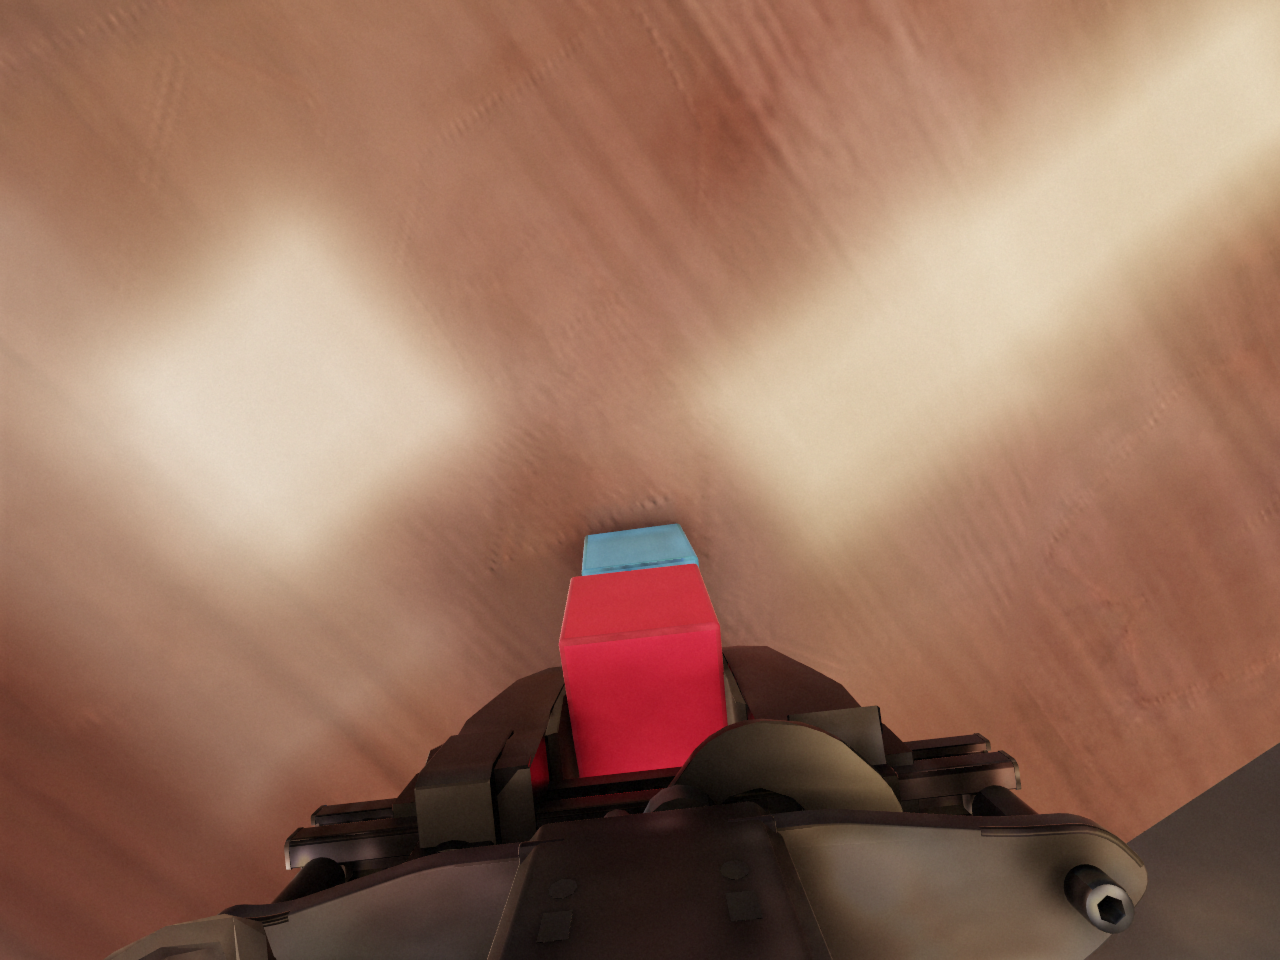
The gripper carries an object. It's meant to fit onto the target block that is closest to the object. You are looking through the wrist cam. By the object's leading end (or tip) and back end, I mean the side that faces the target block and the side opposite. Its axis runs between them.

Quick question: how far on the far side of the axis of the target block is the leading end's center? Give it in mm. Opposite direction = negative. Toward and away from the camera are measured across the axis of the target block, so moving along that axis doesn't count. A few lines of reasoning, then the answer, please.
Leading end at (648, 690), target block at (654, 672)
Gap along the axis ≈ 13.4 mm
Pushed straight on, it lands at (644, 660)
Its miss has a component of 13.4 px nearer to the camera
Scale that way ≈ 3.54 px/mm
Offset = 13.4 / 3.54 = 3.8 mm
=> -3.8
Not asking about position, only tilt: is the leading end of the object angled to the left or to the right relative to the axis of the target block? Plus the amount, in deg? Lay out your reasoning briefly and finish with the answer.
Leading end at (648, 690)
20 mm back along its center line: (652, 748)
If it were straight, that would be at (656, 747)
The difference has a component of 3.6 px to the left
At about 5.02 px/mm, that's 3.6 / 5.02 = 0.7 mm
Its back end leans asin(0.7 / 20) = 2° that way, so its leading end points to the right
=> right, 2°
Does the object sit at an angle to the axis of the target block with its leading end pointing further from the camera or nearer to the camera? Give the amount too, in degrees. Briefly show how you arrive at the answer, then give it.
If it were straight, the object would be seen about 33° from end-on
It's seen about 33° from end-on
Its back end leans 33 - 33 = 0°
=> 0°
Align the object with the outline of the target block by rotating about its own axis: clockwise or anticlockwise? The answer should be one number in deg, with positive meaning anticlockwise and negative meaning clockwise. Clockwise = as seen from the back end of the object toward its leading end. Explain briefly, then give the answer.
Across its leading end, its midline runs from (587, 697) to (709, 683)
Matched to the target block, that would run from (587, 698) to (708, 682)
So it's rolled about 1° clockwise
=> 1
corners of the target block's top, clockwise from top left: (579, 570), (698, 553), (722, 764), (613, 781)
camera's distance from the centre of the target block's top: 16.1 cm
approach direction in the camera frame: [-0.07, -0.23, 0.97]
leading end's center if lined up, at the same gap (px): (659, 703)
